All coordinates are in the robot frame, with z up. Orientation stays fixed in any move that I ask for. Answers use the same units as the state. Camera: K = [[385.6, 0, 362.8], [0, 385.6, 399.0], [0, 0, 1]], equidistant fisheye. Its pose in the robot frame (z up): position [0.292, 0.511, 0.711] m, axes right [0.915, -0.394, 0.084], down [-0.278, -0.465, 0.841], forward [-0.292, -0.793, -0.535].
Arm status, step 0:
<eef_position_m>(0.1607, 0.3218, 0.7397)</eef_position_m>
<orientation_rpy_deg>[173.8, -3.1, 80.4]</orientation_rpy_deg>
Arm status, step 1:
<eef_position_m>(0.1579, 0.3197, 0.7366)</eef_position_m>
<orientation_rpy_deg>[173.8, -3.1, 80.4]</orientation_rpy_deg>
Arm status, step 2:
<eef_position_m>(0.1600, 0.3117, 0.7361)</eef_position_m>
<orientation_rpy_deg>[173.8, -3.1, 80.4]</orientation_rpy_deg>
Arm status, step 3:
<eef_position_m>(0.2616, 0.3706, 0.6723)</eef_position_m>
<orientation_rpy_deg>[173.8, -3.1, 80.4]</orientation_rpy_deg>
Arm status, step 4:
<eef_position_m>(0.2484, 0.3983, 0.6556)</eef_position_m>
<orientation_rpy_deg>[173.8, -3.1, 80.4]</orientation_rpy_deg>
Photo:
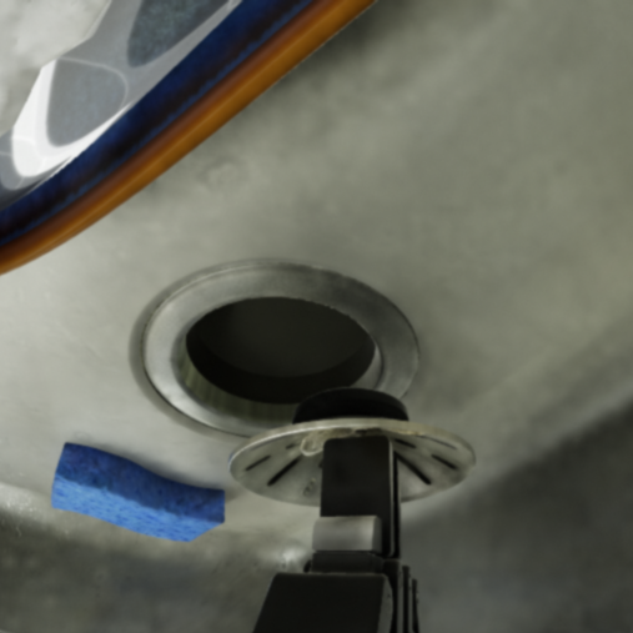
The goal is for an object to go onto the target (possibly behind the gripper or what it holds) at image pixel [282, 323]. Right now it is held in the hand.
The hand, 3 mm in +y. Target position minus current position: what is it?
(0.0000, 0.0030, 0.0000)
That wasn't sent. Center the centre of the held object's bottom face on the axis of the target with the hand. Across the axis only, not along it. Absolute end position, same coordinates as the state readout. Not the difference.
(0.2197, 0.4039, 0.6556)
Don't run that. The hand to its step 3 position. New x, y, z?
(0.2616, 0.3706, 0.6723)
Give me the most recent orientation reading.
[173.8, -3.1, 80.4]
